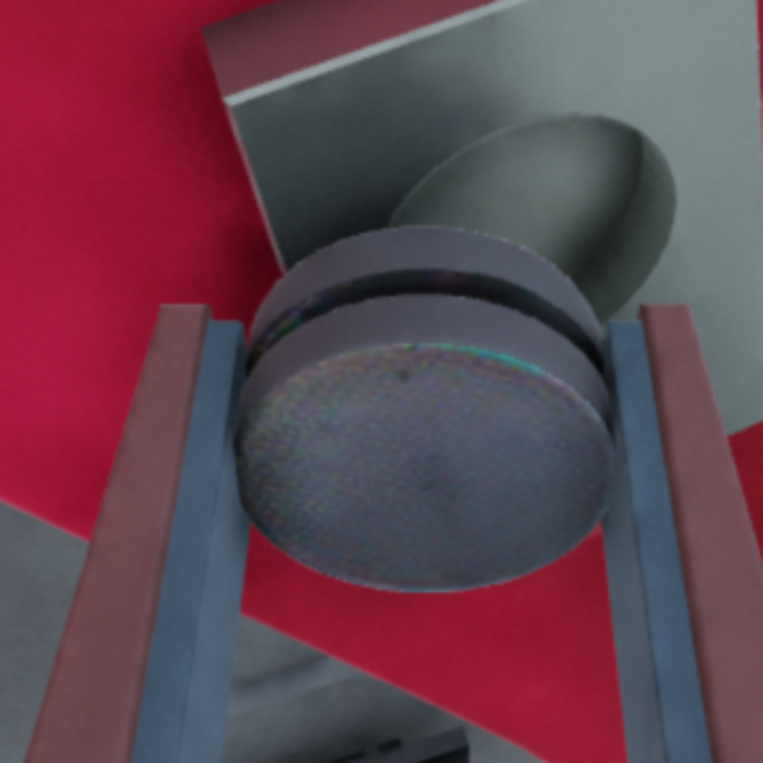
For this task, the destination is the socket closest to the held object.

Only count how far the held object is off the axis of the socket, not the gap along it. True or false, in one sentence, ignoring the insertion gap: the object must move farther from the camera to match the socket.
True, it must move farther from the camera.
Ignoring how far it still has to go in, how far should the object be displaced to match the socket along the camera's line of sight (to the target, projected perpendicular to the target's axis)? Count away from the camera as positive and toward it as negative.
+4.9 mm
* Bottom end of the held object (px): [425, 354]
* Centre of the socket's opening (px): [527, 249]
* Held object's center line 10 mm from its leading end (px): [424, 448]
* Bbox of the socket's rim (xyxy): [368, 113, 675, 371]
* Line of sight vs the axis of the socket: 50°
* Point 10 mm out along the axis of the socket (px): [567, 321]
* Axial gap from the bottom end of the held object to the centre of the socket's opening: 9.5 mm
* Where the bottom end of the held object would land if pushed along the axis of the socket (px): [395, 281]
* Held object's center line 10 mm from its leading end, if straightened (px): [461, 442]
